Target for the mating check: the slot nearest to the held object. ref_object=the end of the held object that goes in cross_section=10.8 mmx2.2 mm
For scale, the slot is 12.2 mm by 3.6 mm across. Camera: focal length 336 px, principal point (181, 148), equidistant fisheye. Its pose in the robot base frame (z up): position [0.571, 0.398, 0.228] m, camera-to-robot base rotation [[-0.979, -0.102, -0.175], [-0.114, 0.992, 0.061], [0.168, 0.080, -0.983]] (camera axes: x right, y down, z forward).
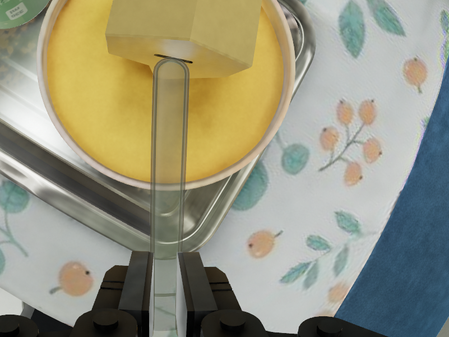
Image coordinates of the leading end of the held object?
(171, 57)
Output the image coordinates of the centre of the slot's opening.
(173, 58)
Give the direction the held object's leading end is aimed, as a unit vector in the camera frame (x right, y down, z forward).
[0.03, -1.00, -0.03]
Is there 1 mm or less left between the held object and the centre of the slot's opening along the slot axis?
Yes
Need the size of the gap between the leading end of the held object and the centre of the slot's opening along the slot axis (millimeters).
0.3 mm
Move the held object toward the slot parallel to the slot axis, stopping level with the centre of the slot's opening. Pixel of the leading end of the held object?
(172, 56)
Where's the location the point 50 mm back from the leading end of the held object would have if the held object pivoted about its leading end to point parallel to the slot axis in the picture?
(142, 221)
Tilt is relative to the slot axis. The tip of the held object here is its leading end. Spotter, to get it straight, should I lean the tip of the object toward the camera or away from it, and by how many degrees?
Toward the camera, 2°
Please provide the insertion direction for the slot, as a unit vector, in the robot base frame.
[-0.07, -1.00, 0.00]
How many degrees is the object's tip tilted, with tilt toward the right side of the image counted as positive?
-8°
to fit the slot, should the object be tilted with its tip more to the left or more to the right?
right
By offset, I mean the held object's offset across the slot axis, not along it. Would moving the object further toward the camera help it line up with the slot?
No
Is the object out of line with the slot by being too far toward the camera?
Yes
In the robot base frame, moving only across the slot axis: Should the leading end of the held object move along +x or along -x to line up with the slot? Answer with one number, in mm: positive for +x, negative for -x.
-0.9
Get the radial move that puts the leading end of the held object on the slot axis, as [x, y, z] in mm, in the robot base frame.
[-0.9, 0.1, -2.4]
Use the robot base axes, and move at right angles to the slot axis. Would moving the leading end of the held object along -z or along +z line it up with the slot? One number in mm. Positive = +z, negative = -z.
-2.4
